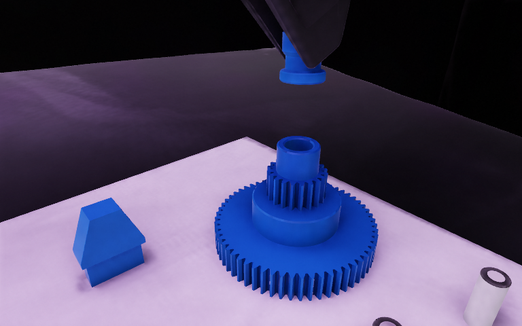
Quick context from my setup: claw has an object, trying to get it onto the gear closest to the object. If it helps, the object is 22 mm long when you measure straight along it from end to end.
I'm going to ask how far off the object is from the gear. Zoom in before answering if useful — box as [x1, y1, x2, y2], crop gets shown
[200, 40, 360, 200]
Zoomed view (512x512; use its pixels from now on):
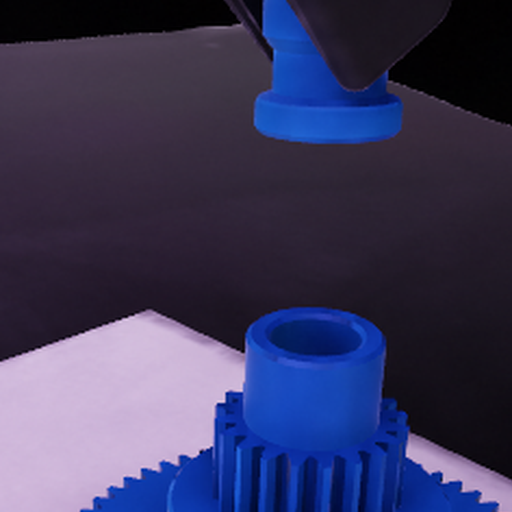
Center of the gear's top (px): [315, 333]
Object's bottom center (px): [327, 131]
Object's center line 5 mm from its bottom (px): [329, 79]
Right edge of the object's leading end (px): [400, 133]
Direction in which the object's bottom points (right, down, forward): [-0.01, 0.92, 0.38]
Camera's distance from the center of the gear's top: 12.5 cm
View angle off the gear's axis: 65°
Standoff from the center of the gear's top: 22.2 mm
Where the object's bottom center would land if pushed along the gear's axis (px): [314, 333]
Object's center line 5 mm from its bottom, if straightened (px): [330, 80]
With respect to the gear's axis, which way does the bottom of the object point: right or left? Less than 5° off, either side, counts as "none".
none
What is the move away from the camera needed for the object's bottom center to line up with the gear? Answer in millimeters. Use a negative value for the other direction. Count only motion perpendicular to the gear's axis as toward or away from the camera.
+0.1
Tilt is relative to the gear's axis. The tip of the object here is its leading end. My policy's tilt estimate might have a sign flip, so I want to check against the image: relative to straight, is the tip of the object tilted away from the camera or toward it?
The tip is tilted toward the camera.
